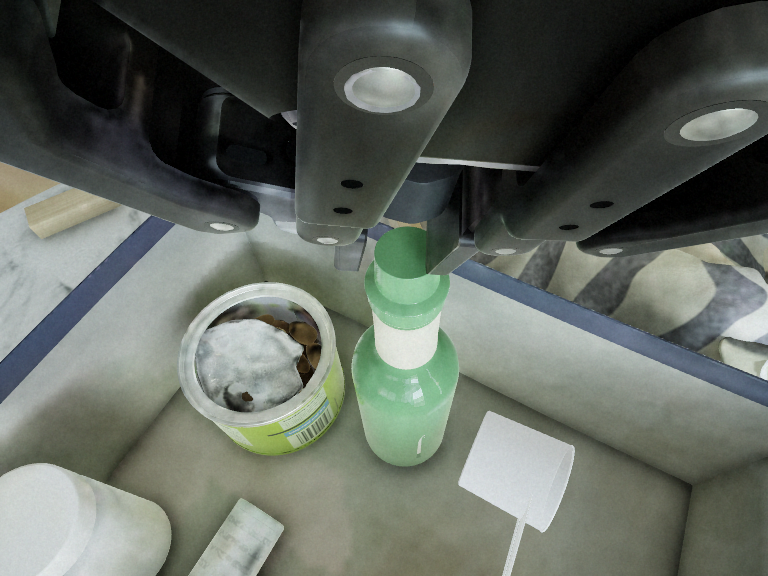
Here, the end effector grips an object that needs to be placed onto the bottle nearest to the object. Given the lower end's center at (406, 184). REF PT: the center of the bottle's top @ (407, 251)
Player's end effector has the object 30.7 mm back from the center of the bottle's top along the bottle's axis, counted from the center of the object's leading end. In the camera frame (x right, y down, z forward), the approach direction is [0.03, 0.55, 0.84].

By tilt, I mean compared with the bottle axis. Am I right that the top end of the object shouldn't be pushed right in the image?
Yes

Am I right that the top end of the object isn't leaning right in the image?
No

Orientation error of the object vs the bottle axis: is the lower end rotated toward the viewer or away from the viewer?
Away

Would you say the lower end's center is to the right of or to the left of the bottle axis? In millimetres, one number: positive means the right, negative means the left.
-0.5

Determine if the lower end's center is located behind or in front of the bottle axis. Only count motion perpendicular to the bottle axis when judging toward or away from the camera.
In front

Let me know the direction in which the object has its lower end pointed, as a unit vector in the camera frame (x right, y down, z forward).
[-0.10, 0.42, 0.90]

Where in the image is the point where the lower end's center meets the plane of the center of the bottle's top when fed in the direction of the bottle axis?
(405, 260)
